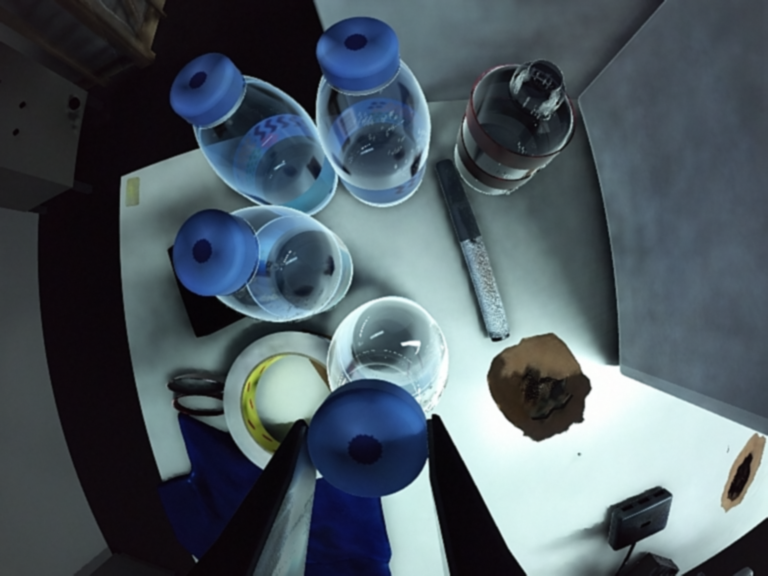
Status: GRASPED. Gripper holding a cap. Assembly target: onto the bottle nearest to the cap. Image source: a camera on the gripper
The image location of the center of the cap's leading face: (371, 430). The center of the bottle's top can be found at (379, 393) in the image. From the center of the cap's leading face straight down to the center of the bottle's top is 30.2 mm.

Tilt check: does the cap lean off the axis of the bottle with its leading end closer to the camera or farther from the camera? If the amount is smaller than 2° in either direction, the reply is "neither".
neither

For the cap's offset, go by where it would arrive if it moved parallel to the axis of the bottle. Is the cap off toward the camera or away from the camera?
away from the camera

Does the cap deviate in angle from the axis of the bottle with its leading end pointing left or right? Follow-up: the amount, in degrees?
Right, 1°
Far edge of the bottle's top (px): (369, 433)
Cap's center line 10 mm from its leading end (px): (367, 445)
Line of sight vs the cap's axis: 24°
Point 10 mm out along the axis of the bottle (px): (377, 402)
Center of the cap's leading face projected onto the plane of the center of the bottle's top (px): (379, 398)
